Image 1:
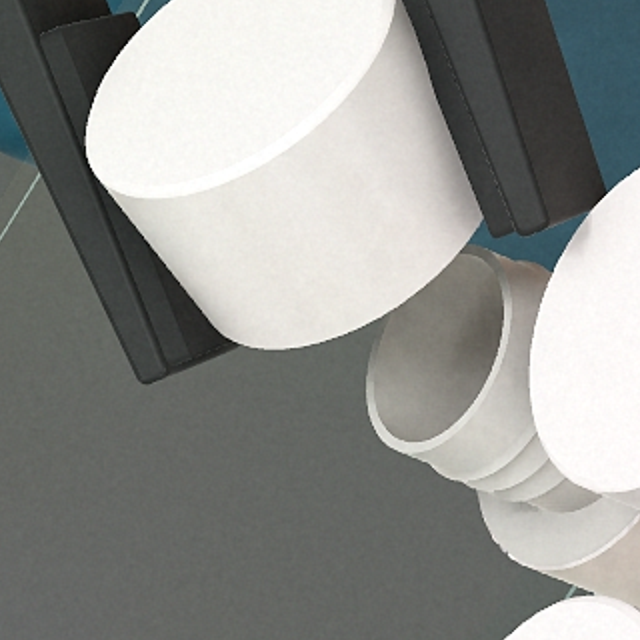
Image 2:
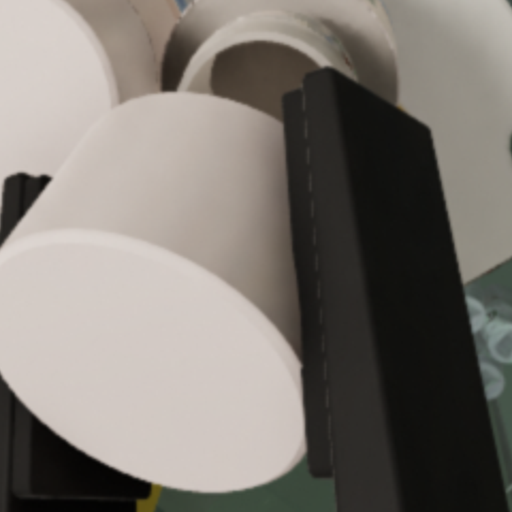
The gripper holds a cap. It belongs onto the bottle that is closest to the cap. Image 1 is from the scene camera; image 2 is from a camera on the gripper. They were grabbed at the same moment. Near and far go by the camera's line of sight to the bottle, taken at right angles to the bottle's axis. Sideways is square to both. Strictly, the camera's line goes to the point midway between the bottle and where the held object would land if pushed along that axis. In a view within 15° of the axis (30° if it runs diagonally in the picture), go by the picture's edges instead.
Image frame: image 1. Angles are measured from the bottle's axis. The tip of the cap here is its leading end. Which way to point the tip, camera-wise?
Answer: Toward the camera.
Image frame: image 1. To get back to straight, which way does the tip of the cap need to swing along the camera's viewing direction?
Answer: Toward the camera
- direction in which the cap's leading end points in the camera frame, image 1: [0.47, 0.67, 0.58]
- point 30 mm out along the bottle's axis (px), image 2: (233,181)
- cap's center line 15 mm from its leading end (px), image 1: (286,130)
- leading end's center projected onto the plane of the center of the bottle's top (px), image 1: (473,271)
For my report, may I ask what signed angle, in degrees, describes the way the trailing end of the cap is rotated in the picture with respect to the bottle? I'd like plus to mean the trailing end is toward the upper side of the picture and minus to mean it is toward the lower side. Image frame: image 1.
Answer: +24°
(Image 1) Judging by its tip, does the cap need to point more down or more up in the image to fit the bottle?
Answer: up
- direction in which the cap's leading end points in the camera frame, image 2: [0.37, -0.55, 0.75]
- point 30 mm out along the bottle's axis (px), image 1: (238,263)
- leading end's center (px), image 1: (352,219)
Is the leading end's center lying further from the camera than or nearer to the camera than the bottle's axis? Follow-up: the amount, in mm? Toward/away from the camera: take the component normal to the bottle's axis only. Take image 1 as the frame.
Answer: 1 mm nearer
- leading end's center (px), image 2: (215,221)
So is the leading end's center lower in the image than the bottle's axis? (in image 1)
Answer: no
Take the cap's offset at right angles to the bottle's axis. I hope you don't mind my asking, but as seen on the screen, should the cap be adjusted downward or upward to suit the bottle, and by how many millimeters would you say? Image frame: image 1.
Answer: Downward, 10 mm
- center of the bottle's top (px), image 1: (437,347)
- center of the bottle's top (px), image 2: (261,120)
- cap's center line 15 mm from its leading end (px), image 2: (172,302)
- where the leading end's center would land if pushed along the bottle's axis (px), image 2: (234,179)
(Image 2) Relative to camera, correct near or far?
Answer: Near
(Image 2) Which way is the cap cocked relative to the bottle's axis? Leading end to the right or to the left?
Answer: right
